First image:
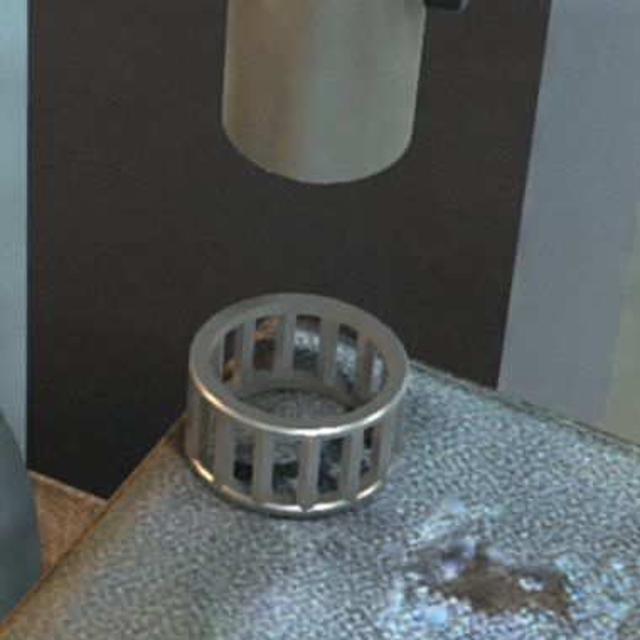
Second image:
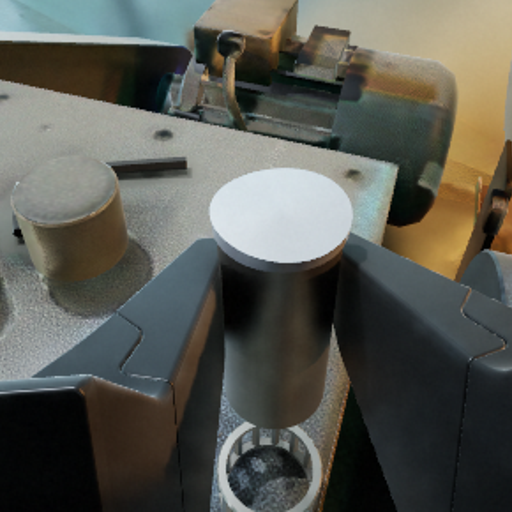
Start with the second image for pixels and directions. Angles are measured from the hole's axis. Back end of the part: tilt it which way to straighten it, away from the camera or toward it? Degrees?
Toward the camera, 4°
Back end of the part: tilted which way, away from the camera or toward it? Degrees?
Away from the camera, 4°
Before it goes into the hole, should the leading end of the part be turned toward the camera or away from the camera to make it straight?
away
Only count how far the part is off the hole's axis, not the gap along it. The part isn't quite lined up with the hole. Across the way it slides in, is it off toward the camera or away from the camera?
away
